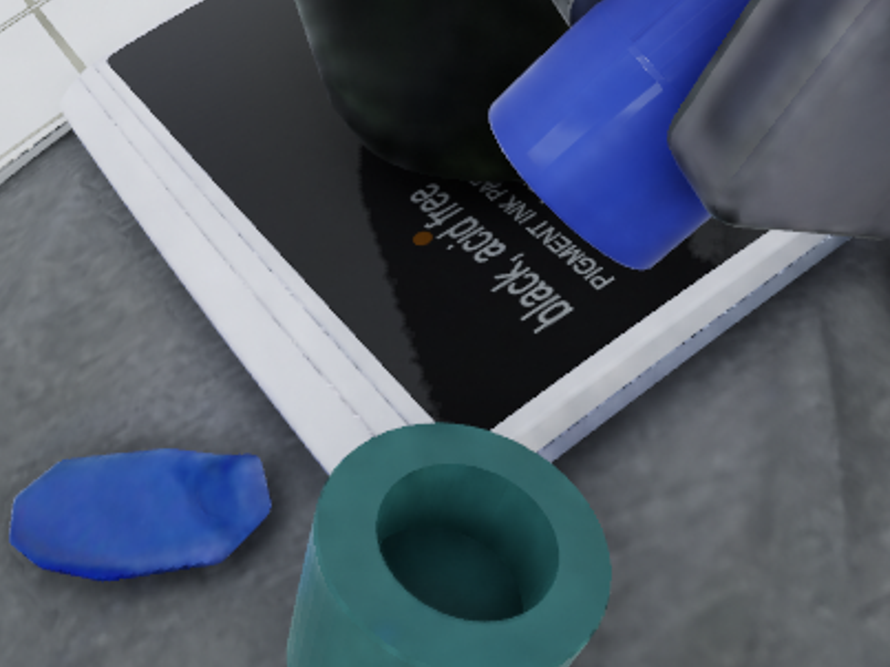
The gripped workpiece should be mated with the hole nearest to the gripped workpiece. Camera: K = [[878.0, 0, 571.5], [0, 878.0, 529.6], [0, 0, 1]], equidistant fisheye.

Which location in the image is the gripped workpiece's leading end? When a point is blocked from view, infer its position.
x=572, y=185
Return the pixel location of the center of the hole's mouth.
x=469, y=538
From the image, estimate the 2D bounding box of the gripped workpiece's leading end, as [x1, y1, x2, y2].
[486, 105, 651, 272]
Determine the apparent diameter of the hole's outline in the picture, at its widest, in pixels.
190 px
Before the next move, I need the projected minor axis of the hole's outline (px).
148 px
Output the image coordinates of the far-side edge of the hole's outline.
x=496, y=473
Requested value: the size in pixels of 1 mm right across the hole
10.5
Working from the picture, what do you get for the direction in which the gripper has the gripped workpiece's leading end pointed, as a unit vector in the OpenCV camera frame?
[-0.70, 0.51, 0.50]
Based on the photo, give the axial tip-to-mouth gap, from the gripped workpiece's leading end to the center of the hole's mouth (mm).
34.3 mm
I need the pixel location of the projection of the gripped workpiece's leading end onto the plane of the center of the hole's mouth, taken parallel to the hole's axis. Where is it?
x=448, y=470
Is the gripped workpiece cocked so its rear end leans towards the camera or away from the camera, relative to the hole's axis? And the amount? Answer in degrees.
away, 12 degrees
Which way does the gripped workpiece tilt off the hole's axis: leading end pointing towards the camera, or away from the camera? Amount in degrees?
towards, 12 degrees
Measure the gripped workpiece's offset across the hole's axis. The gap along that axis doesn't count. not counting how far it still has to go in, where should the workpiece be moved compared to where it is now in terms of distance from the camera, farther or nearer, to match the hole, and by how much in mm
nearer, 6.8 mm
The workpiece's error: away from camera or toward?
Away from the camera.
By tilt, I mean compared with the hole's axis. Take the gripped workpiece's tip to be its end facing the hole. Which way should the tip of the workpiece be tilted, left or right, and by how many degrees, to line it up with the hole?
Right, 21 degrees
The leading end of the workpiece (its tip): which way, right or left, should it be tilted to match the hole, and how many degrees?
Right, 21°
